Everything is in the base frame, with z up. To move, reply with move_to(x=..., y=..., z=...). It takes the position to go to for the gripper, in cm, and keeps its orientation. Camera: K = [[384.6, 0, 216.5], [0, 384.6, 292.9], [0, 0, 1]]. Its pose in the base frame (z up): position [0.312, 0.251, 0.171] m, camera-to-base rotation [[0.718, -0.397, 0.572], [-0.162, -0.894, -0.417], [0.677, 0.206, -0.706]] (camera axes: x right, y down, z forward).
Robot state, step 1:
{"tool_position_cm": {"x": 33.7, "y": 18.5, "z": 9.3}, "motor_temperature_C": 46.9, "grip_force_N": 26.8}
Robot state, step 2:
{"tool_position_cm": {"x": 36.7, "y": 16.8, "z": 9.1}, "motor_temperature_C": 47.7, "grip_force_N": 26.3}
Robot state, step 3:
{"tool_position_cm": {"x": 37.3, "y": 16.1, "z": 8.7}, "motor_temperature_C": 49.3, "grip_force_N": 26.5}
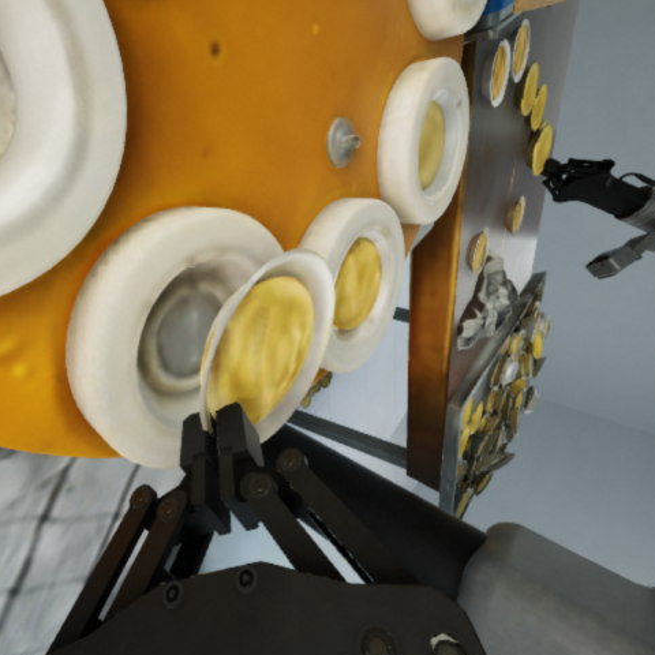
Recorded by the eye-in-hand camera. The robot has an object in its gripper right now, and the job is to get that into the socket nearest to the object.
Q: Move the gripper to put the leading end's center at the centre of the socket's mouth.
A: move_to(x=36.7, y=15.8, z=7.4)
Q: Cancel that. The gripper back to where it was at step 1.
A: move_to(x=33.7, y=18.5, z=9.3)
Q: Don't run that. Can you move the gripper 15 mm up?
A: move_to(x=37.3, y=16.1, z=10.2)
